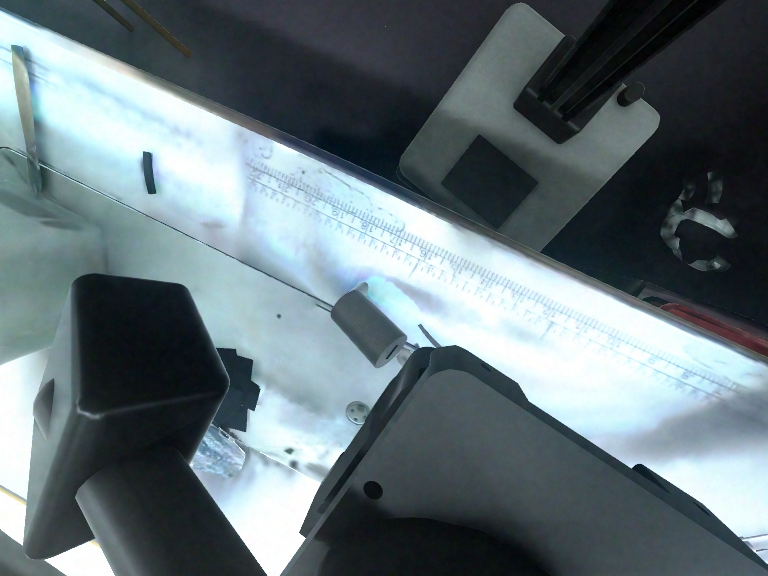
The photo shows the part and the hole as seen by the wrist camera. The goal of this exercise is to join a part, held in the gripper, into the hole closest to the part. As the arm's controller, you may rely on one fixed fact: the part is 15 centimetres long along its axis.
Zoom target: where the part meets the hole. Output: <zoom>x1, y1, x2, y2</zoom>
<zoom>350, 290, 450, 390</zoom>
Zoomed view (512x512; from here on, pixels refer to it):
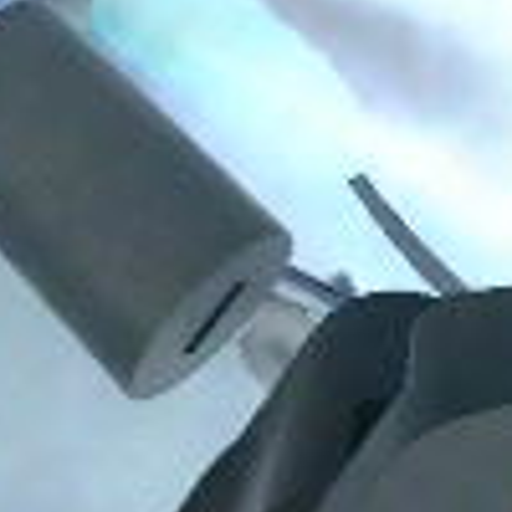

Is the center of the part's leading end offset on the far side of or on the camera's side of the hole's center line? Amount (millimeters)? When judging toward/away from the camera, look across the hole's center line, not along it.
Unclear from this view: probably between 3.0 mm to the camera's side and 8.0 mm to the far side. I'd look again from closer, or from another side.

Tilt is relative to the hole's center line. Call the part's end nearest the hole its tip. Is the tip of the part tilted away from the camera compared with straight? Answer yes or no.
yes

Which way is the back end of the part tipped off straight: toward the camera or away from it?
The back end is tipped toward the camera.

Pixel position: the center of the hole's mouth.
(214, 318)

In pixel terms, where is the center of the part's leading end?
(254, 318)

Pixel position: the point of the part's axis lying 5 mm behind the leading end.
(282, 346)

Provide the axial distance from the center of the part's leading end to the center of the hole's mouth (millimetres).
3.8

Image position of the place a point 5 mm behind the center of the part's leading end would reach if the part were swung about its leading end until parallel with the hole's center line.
(282, 347)

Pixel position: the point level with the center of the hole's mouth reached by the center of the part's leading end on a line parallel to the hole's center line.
(234, 297)
